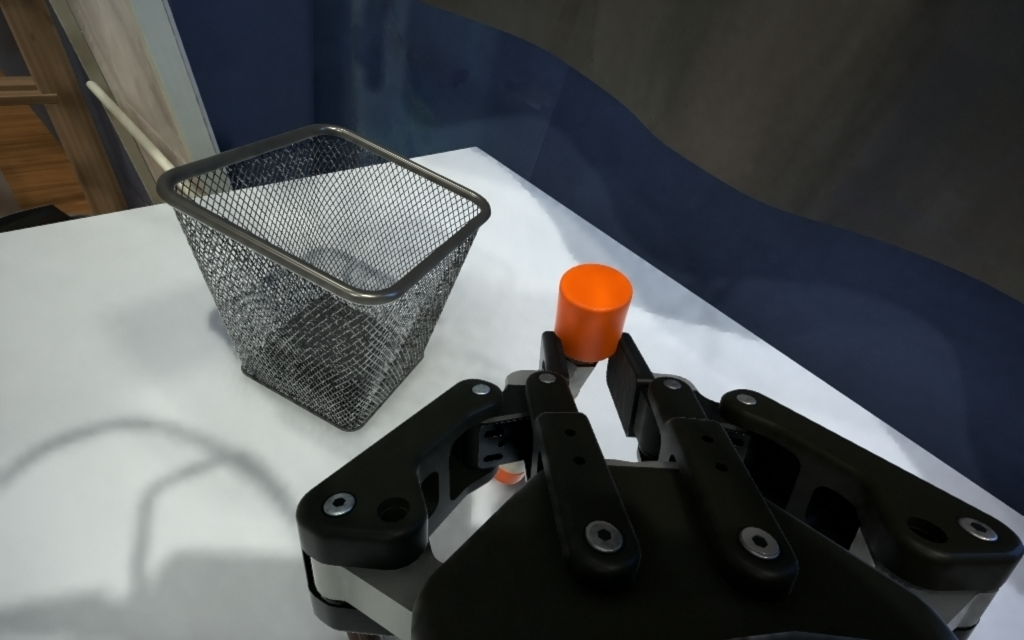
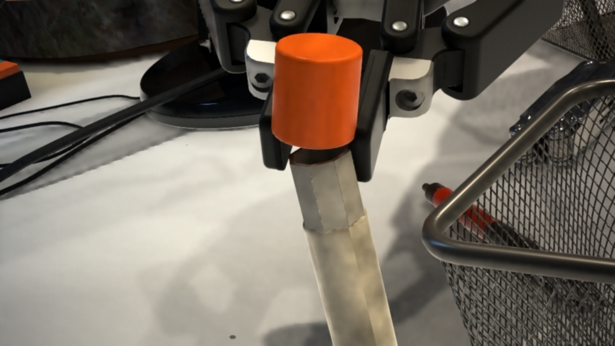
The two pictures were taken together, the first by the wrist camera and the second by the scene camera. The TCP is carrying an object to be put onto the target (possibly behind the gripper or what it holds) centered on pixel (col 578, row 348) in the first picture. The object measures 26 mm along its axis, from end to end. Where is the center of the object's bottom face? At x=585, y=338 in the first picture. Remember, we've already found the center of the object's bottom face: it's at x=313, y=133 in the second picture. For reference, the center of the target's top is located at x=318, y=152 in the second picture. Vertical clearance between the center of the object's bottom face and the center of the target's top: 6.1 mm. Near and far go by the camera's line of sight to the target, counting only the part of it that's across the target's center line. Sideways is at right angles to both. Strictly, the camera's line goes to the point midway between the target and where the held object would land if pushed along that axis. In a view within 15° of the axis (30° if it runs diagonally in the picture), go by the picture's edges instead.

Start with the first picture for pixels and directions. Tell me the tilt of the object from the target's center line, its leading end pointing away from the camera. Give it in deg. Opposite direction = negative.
+9
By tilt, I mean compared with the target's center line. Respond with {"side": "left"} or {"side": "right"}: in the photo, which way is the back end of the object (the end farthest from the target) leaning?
{"side": "left"}
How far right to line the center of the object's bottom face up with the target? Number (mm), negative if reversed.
0
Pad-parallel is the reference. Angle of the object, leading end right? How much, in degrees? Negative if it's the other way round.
+1
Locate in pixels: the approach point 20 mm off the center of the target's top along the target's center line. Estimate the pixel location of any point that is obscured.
x=600, y=312
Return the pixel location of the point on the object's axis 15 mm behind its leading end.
x=591, y=309
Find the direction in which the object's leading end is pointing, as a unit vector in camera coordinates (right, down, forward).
[-0.02, 0.71, 0.71]
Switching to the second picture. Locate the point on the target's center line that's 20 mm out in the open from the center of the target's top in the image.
x=304, y=88
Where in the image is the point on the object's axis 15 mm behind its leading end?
x=316, y=84
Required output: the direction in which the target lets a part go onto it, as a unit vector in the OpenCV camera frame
[0.21, 0.90, 0.39]
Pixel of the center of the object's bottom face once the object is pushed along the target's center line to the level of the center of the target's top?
x=317, y=152
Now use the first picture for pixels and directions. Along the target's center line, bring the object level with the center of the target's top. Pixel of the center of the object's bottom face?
x=579, y=349
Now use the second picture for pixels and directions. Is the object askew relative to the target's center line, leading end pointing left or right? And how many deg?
16° left
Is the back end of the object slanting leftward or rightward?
It slants rightward.
